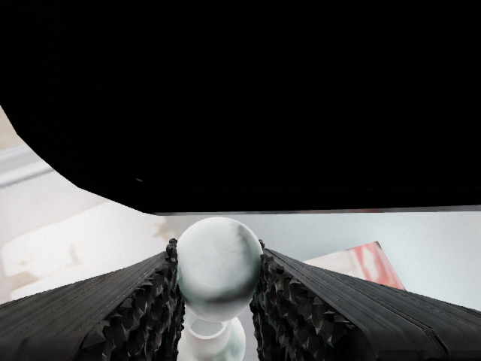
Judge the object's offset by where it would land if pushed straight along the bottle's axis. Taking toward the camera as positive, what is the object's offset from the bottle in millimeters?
-1.8 mm
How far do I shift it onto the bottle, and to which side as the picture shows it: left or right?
3.3 mm to the left
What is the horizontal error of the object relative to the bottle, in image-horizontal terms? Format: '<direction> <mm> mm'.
right 3.3 mm
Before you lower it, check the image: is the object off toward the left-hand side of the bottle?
No
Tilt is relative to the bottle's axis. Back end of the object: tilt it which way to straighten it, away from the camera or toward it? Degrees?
Away from the camera, 6°
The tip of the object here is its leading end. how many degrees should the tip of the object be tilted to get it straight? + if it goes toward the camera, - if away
+6°
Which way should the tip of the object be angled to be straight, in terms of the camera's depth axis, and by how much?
Toward the camera, 6°
